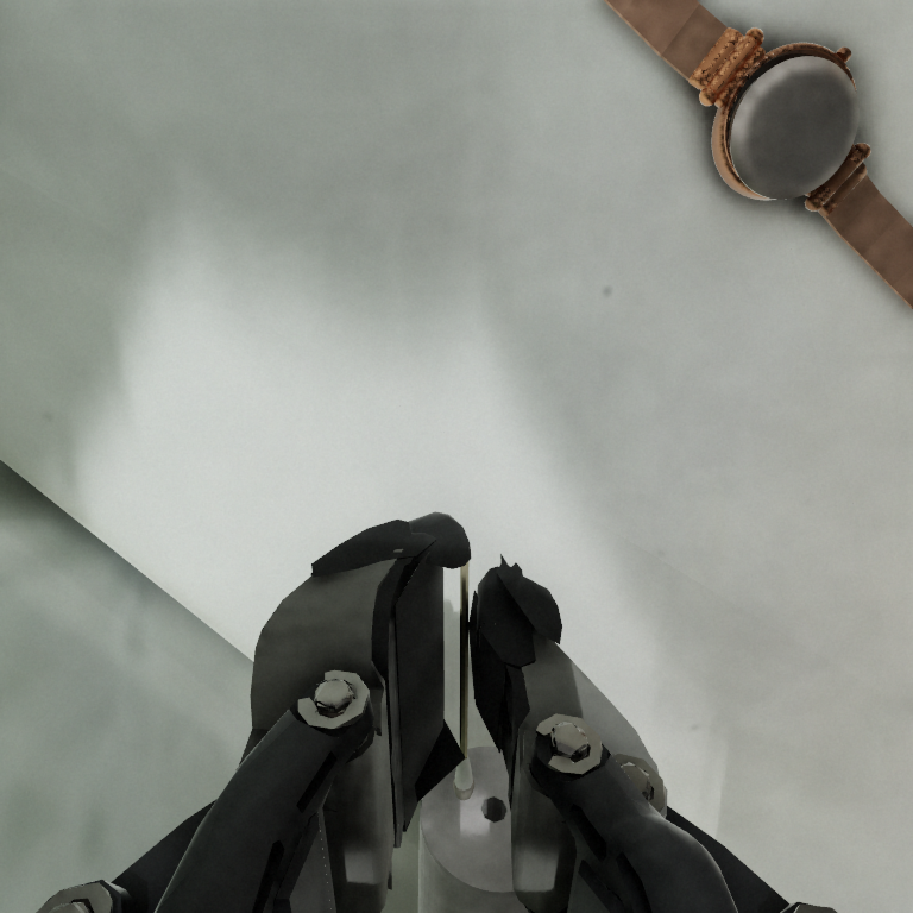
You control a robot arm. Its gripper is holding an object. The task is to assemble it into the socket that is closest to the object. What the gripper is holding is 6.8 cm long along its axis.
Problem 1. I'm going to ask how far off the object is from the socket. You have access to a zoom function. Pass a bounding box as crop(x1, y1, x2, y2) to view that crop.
crop(370, 660, 530, 820)
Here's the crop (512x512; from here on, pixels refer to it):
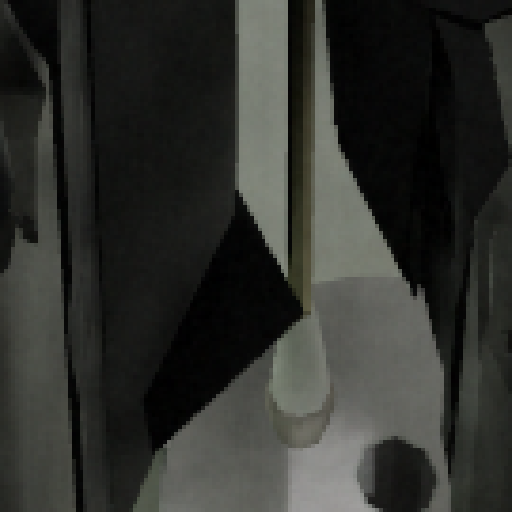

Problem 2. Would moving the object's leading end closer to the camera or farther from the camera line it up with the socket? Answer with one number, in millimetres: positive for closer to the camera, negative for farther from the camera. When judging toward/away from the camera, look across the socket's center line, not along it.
-1.4

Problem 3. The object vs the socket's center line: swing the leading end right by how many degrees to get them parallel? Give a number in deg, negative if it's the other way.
-3

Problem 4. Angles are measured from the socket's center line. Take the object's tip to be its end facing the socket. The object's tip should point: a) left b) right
a

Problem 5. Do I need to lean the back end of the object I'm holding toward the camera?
Yes.

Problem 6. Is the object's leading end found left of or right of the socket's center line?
Left

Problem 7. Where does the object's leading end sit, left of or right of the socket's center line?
Left

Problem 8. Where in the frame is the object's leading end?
x=299, y=437

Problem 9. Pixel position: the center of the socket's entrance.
x=396, y=477

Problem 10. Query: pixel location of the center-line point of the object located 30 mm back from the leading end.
x=301, y=125

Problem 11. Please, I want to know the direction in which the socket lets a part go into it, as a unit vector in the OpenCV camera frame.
[-0.04, 0.94, 0.33]

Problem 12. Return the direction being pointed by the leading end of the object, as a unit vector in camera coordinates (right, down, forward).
[0.00, 0.97, 0.24]

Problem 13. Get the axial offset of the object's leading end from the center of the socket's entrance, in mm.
4.9 mm

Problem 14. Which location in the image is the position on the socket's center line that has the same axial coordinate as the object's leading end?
x=400, y=435

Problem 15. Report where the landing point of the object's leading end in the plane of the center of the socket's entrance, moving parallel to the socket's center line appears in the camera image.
x=297, y=479

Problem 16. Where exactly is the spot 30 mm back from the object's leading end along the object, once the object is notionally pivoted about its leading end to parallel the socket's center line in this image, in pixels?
x=315, y=154
